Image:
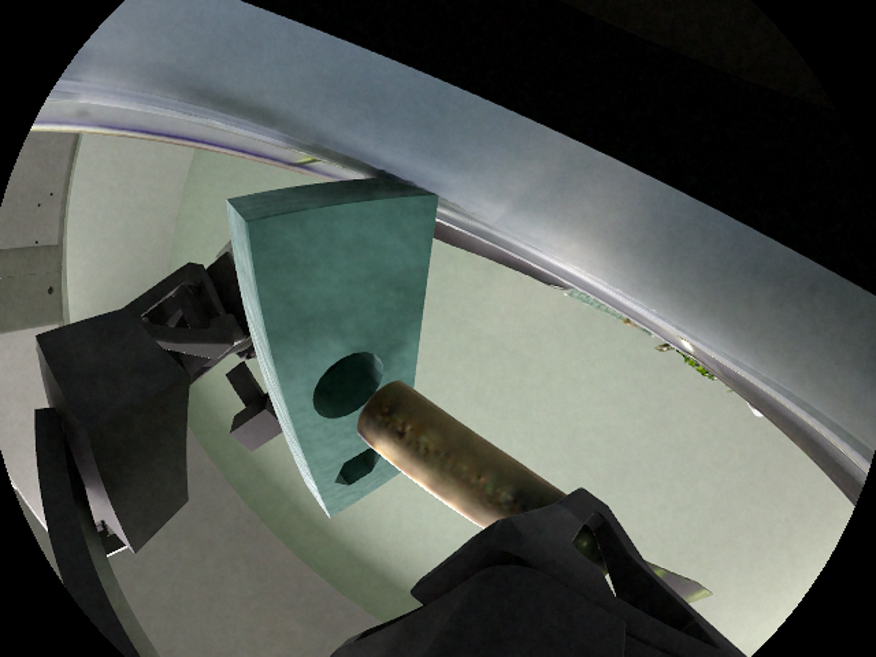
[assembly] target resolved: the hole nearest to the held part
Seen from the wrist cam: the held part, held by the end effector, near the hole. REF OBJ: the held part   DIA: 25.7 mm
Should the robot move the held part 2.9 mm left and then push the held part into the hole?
Not yet. Swing the held part's rear end 8° left and 13° closer to the camera, pivoting on its leading end. Then make that move, and slide it straight in.
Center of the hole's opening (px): (349, 387)
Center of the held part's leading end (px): (376, 404)
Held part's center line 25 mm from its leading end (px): (431, 447)
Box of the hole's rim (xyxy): [312, 352, 383, 418]
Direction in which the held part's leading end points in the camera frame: [-0.80, -0.52, 0.29]
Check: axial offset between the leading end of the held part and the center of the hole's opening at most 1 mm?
No
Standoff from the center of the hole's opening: 12.9 mm
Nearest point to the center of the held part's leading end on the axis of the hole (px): (369, 409)
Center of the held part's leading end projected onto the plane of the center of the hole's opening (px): (356, 383)
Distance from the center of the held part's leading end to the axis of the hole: 3.1 mm
